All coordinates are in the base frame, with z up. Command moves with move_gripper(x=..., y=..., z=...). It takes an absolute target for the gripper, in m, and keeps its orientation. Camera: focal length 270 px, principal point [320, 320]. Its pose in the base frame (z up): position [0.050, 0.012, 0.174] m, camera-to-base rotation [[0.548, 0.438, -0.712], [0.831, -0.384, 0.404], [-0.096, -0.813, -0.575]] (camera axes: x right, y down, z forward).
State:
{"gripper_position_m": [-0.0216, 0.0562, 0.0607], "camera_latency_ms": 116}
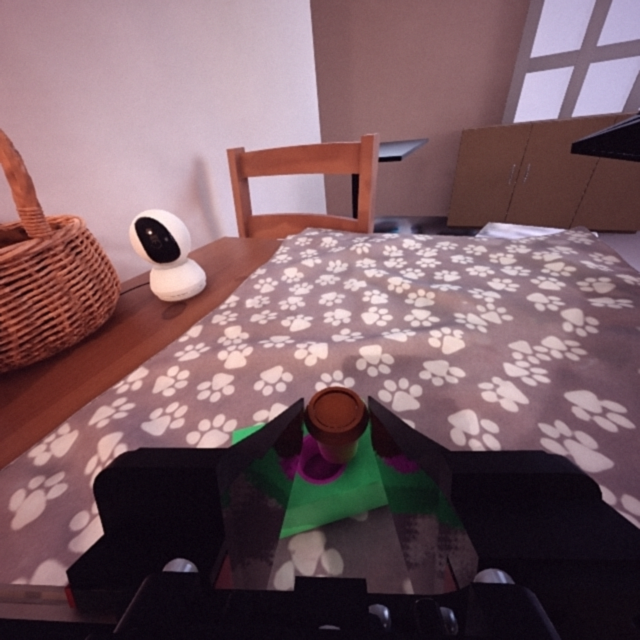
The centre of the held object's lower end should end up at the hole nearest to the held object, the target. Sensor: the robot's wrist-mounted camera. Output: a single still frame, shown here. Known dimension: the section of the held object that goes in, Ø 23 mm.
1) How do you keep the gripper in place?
move_gripper(x=-0.0216, y=0.0562, z=0.0607)
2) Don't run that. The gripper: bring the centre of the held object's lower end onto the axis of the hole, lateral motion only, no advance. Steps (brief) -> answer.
Now at [-0.0216, 0.0562, 0.0607]
Move by [-0.0028, -0.0096, 0.0000]
x: -0.0216 - 0.0028 = -0.0244
y: 0.0562 - 0.0096 = 0.0466
z: 0.0607 + 0.0000 = 0.0607
Final answer: move_gripper(x=-0.0244, y=0.0466, z=0.0607)
